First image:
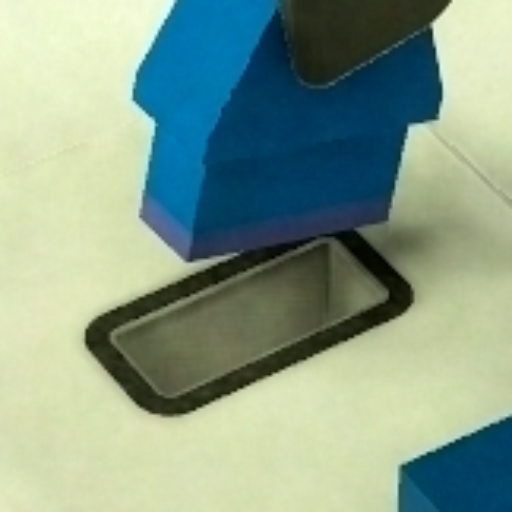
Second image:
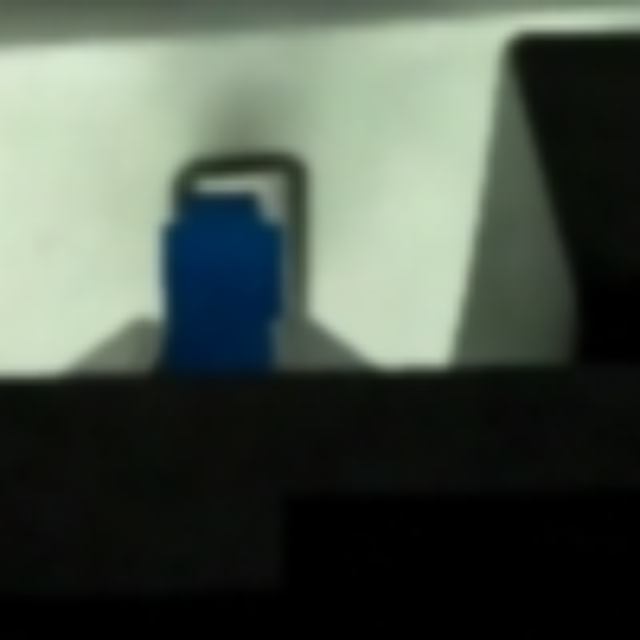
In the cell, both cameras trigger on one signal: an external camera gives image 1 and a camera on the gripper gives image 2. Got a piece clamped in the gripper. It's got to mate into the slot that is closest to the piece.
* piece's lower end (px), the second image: [221, 292]
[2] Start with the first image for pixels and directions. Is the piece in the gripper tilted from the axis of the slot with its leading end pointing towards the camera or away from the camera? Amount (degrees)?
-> towards, 11.4°
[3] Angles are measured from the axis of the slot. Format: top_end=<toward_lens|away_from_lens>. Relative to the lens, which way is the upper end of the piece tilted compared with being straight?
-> top_end=away_from_lens
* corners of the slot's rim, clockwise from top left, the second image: [197, 181], [282, 175], [282, 353], [200, 360]
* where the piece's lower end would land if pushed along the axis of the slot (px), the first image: [263, 282]
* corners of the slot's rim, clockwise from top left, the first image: [112, 334], [329, 239], [386, 295], [167, 395]
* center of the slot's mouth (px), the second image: [241, 269]
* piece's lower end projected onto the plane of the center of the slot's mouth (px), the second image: [213, 245]
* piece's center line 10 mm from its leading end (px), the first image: [287, 103]
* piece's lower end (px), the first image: [264, 219]
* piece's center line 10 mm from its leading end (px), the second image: [223, 347]
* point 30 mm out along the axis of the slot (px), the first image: [256, 0]
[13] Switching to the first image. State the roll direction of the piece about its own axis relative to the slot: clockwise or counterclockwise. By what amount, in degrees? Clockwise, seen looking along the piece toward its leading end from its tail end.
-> clockwise, 0.7°
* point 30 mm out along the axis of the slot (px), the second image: [284, 522]
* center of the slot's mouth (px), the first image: [250, 315]
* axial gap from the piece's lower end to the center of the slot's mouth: 6 mm
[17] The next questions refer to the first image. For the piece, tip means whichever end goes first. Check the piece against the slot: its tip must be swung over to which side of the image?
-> Right
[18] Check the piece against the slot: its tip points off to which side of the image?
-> Left
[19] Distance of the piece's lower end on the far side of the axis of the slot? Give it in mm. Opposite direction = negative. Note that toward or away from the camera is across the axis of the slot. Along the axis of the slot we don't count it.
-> 4
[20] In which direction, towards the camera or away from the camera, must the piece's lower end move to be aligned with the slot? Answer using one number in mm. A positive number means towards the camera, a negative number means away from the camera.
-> 4
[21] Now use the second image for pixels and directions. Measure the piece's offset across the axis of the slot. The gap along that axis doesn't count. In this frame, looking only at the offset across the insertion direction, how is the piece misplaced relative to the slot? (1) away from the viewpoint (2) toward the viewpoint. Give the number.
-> 2
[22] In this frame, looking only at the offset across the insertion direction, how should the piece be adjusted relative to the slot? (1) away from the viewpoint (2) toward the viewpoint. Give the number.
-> 1
